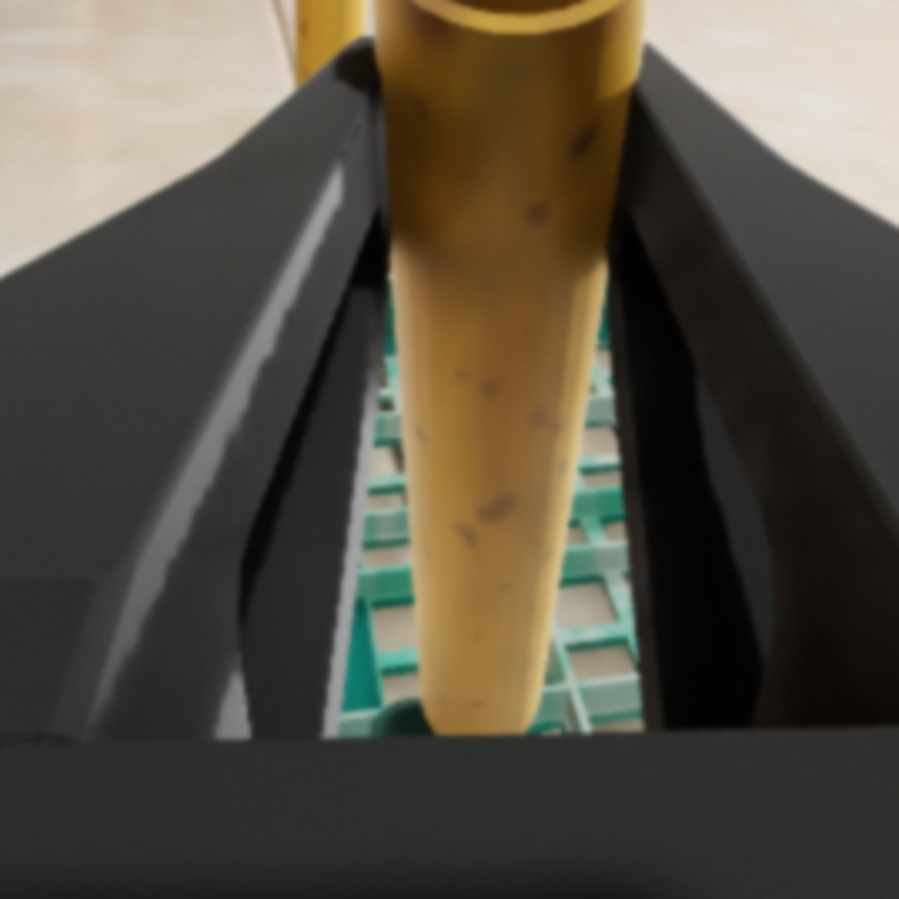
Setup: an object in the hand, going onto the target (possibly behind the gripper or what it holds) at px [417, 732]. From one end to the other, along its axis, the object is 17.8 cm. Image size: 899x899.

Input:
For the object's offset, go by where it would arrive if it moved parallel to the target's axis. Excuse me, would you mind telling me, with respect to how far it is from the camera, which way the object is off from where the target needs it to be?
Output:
Too near the camera
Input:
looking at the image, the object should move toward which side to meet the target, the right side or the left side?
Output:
the left side
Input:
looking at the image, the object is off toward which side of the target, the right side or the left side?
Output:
the right side
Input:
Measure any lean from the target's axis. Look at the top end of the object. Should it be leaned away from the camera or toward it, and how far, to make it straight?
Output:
Away from the camera, 33.4 degrees
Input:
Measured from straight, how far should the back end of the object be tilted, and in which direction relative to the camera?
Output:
33.4°, away from the camera
